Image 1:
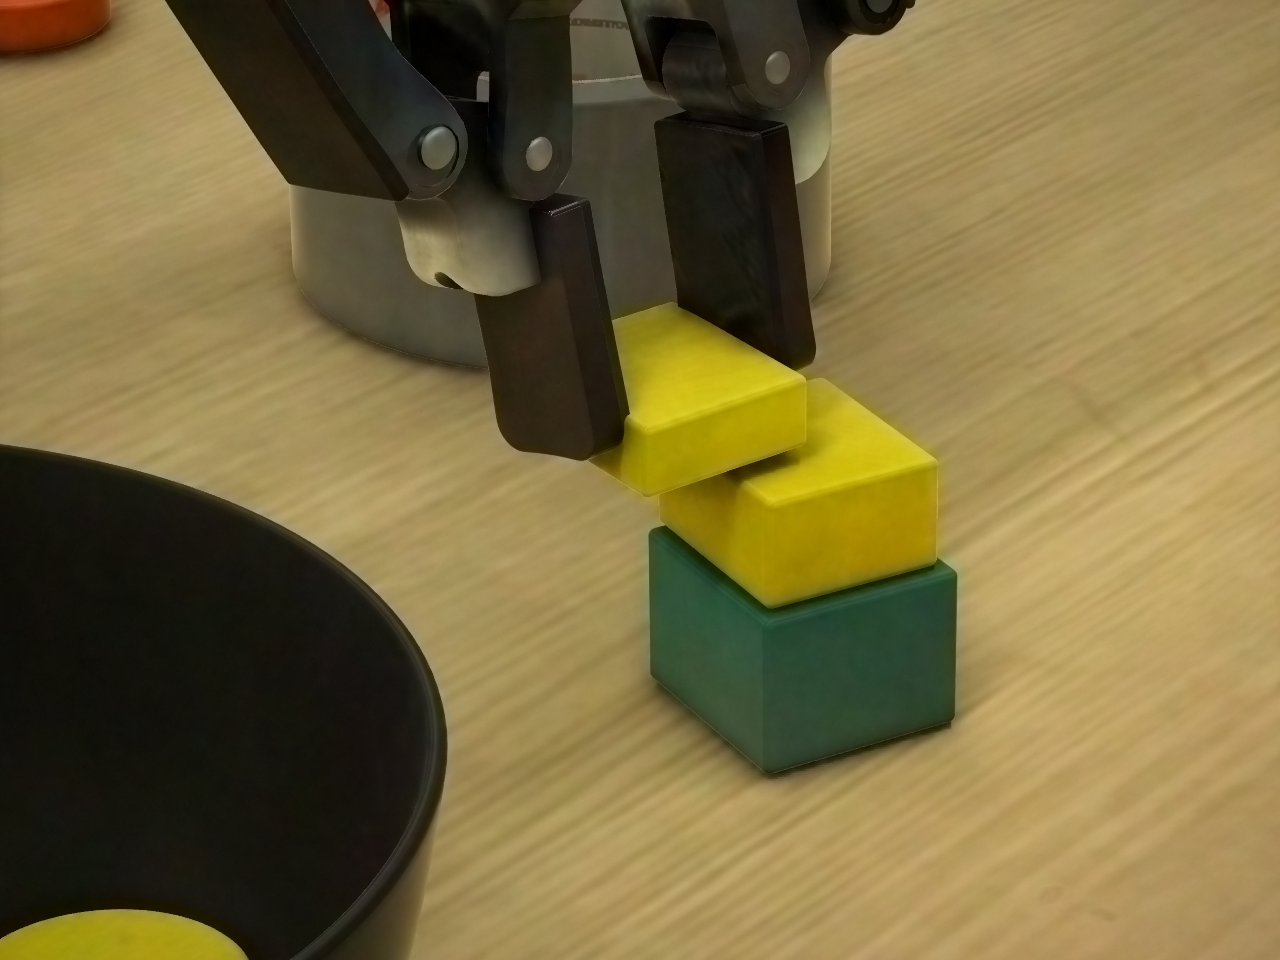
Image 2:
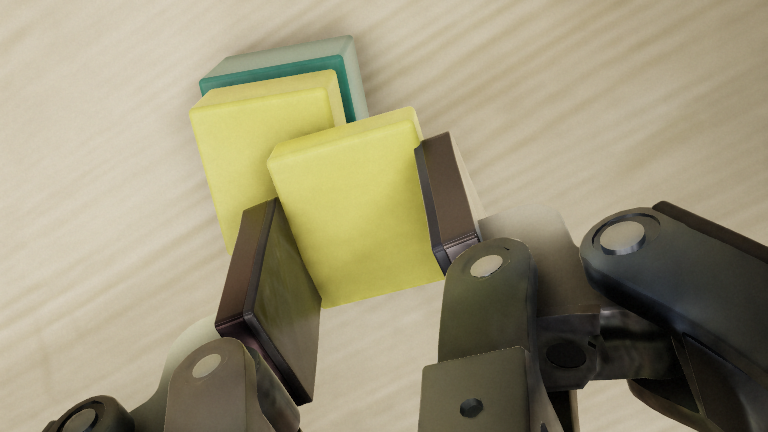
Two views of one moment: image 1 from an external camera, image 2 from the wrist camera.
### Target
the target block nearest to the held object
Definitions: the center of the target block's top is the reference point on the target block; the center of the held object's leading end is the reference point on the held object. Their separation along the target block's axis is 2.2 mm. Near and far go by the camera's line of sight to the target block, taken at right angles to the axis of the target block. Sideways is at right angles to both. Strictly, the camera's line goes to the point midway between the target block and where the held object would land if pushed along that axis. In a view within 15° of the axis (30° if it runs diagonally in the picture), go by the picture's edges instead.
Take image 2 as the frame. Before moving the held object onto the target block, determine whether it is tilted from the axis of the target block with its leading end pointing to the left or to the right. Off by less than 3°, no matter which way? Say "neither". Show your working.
Leading end at (368, 199)
10 mm back along its center line: (364, 218)
If it were straight, that would be at (364, 219)
The difference has a component of 0.2 px to the right
At about 5.36 px/mm, that's 0.2 / 5.36 = 0.0 mm
Its tail end leans asin(0.0 / 10) = 0° that way
Answer: neither

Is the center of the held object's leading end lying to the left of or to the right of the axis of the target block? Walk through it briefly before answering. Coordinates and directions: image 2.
Leading end at (368, 199), target block at (274, 176)
Gap along the axis ≈ 2.2 mm
Pushed straight on, it lands at (369, 195)
Its miss has a component of 95.7 px to the right
Scale that way ≈ 5.03 px/mm
Offset = 95.7 / 5.03 = 19.0 mm
Answer: Right

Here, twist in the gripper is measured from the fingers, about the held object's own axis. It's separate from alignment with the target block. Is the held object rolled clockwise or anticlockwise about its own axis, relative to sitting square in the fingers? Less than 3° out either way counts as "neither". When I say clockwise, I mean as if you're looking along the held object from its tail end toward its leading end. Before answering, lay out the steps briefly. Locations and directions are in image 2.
Across its leading end, its midline runs from (301, 217) to (436, 181)
Square in the fingers, that would run from (304, 223) to (434, 174)
So it's rolled about 6° clockwise
Answer: Clockwise

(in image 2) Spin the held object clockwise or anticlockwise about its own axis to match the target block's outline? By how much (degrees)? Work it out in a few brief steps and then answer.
Across its leading end, its midline runs from (301, 217) to (436, 181)
Matched to the target block, that would run from (299, 209) to (438, 188)
So it's rolled about 7° anticlockwise
Answer: 7° clockwise

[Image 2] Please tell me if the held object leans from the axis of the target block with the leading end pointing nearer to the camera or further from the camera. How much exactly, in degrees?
1° further
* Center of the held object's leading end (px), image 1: (660, 432)
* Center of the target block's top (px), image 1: (796, 437)
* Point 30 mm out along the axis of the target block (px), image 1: (796, 241)
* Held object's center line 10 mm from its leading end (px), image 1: (659, 368)
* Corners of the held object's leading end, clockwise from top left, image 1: (513, 419), (674, 367), (809, 446), (646, 502)
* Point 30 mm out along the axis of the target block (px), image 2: (240, 239)
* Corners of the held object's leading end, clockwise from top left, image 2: (274, 143), (413, 103), (458, 253), (327, 286)
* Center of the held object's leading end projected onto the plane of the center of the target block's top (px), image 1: (660, 446)

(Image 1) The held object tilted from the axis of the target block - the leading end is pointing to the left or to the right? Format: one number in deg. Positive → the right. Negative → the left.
0
